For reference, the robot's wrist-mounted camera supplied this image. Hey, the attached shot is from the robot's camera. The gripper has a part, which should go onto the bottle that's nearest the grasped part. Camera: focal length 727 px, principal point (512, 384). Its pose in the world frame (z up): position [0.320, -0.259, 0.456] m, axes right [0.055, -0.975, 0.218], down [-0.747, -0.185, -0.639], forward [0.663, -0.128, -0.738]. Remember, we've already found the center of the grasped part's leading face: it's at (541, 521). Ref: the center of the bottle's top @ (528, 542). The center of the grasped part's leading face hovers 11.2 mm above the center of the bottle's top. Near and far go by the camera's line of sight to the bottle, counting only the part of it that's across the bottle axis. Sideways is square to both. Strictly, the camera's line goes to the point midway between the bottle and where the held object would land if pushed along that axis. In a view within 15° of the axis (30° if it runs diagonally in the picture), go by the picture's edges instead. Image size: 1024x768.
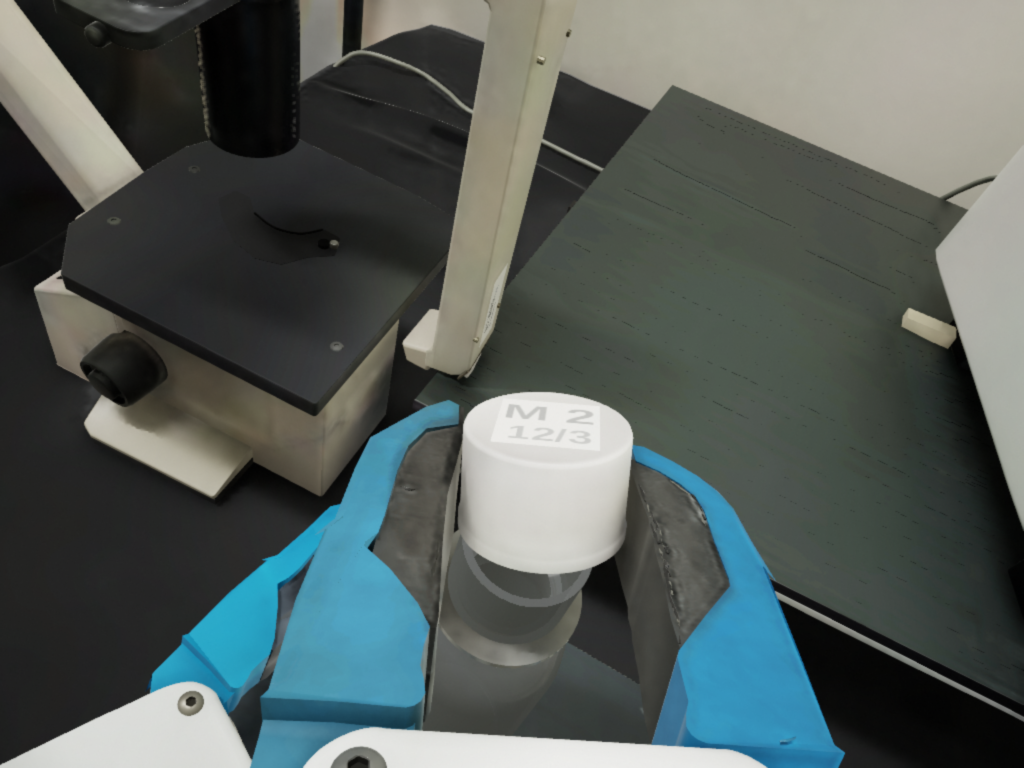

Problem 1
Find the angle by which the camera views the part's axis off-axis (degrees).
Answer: 57°
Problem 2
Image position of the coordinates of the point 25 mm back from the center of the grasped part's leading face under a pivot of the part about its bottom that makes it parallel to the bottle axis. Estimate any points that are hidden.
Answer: (569, 465)
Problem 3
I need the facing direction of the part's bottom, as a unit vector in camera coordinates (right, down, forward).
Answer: [-0.04, 0.92, 0.38]
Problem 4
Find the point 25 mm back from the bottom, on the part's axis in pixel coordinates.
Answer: (547, 430)
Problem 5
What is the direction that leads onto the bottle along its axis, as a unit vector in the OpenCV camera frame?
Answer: [-0.22, 0.64, 0.74]
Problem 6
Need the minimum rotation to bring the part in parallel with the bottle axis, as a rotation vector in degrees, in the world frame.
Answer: [11, -26, 0]
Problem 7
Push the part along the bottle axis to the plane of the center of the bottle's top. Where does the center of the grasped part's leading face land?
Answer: (530, 543)
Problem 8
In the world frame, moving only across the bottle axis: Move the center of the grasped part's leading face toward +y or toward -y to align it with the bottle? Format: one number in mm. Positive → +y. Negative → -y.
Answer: 0.6
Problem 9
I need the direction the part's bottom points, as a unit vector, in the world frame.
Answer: [-0.44, -0.18, -0.88]
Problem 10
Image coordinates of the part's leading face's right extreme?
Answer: (624, 538)
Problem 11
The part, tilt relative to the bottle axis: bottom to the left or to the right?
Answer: Right
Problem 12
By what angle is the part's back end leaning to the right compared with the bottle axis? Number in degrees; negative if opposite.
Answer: -19
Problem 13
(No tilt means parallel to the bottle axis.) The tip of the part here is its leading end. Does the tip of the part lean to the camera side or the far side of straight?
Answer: It leans to the camera side, by 21°.
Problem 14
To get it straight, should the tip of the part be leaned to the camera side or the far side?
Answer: Lean it 21° to the far side.
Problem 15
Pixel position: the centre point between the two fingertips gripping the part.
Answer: (544, 460)
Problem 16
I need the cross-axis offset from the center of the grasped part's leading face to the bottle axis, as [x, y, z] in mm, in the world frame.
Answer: [0.1, 0.6, 0.0]
